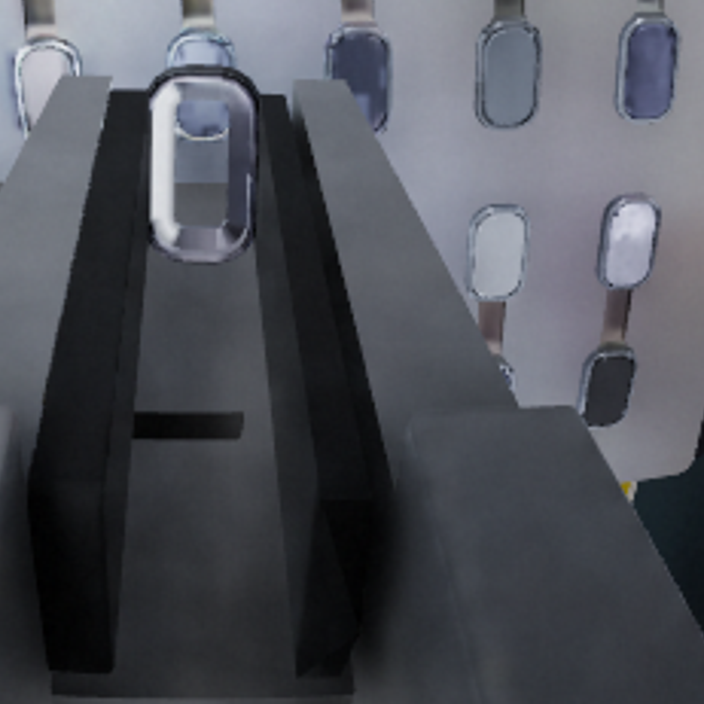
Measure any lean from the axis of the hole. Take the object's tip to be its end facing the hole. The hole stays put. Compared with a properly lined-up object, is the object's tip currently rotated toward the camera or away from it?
The tip is rotated 9° toward the camera.

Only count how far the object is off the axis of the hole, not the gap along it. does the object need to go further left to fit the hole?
yes

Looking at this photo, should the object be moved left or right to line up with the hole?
It should be moved left.
